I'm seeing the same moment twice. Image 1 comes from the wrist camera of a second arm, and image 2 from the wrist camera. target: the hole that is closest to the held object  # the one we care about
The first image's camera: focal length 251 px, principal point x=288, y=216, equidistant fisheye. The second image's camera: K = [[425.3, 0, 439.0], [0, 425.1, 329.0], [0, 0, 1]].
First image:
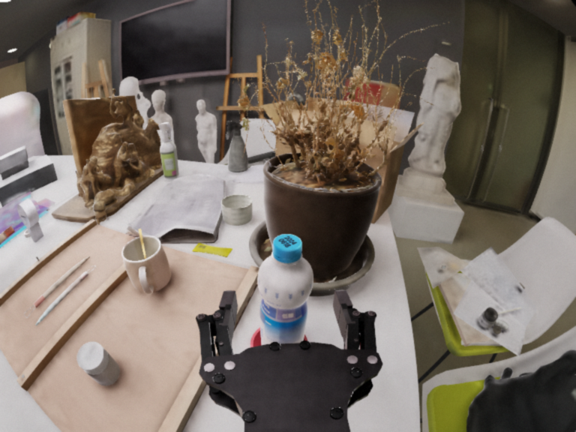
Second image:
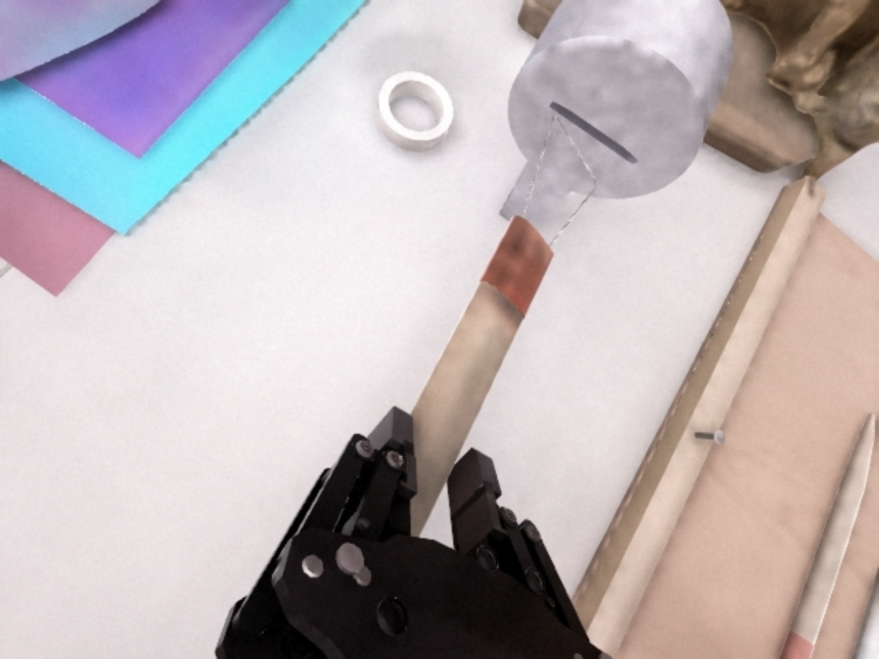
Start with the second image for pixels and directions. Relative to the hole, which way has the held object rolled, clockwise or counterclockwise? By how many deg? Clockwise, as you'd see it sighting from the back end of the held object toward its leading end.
29° clockwise

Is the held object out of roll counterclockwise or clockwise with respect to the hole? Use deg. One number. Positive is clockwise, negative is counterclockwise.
29

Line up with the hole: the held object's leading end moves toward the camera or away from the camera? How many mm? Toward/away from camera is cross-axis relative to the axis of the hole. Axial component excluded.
9 mm toward

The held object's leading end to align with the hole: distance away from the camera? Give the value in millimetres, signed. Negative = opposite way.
-9

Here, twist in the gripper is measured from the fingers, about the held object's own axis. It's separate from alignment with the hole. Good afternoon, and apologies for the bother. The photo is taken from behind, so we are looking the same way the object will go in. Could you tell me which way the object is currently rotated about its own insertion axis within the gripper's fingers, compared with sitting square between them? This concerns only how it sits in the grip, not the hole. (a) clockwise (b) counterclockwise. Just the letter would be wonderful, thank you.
a

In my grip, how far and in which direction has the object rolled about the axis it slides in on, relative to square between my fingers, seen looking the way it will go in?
18° clockwise
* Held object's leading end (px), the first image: x=23, y=220
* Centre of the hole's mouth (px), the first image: x=23, y=216
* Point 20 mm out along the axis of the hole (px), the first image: x=18, y=220
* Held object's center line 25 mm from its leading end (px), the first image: x=18, y=224
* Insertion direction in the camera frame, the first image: [0.14, -0.50, 0.85]
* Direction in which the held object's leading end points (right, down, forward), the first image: [0.14, -0.51, 0.85]
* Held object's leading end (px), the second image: x=578, y=149
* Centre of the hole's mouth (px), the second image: x=594, y=133
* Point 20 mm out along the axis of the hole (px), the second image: x=577, y=168
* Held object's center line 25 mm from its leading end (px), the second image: x=556, y=193
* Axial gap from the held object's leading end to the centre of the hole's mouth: 3 mm
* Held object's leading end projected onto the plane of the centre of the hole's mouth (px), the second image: x=580, y=145
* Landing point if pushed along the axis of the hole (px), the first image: x=24, y=219

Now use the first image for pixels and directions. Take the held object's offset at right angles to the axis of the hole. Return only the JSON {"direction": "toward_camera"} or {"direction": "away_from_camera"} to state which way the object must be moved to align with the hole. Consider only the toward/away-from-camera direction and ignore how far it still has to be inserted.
{"direction": "toward_camera"}
